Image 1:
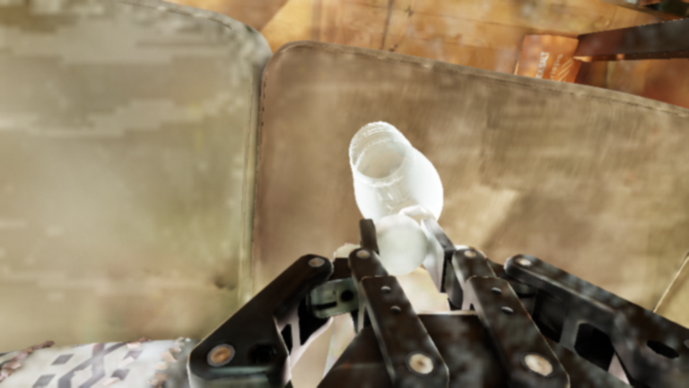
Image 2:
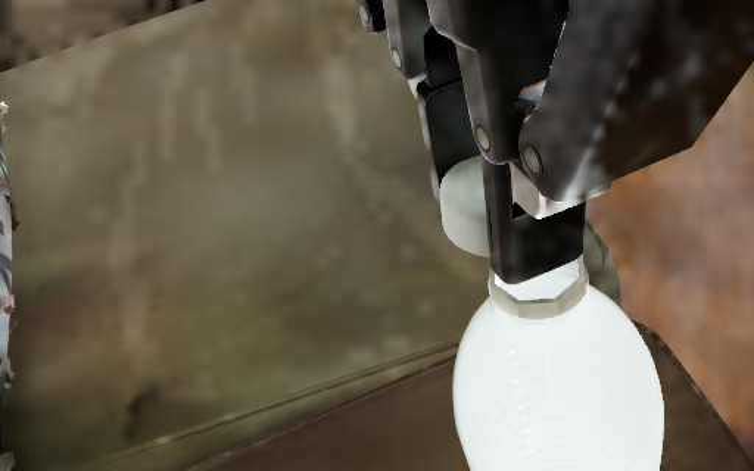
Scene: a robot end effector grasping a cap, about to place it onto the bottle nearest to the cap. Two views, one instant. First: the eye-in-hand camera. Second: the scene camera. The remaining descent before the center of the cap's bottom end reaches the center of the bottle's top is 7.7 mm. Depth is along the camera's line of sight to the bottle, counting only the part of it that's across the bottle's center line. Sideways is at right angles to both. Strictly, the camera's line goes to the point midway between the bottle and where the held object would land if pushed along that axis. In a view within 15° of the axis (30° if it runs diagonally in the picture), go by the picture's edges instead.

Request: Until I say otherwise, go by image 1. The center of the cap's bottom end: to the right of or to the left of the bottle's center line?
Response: left
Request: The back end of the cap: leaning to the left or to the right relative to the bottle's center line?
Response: right
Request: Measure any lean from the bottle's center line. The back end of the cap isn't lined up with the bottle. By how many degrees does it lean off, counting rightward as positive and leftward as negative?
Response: +3°
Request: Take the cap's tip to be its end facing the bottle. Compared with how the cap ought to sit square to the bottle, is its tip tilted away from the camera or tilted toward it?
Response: Away from the camera
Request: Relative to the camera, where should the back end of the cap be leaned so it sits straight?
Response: Away from the camera
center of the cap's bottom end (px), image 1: (395, 240)
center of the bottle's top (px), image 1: (417, 230)
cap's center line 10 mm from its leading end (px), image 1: (399, 248)
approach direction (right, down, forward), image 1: [-0.01, -0.37, 0.93]
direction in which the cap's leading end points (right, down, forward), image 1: [-0.02, -0.26, 0.97]
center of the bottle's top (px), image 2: (535, 267)
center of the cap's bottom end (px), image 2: (500, 219)
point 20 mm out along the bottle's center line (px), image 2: (527, 208)
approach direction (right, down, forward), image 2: [0.25, 0.71, 0.65]
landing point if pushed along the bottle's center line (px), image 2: (504, 240)
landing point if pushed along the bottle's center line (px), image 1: (393, 233)
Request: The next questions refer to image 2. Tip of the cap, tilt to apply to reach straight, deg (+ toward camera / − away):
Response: -2°
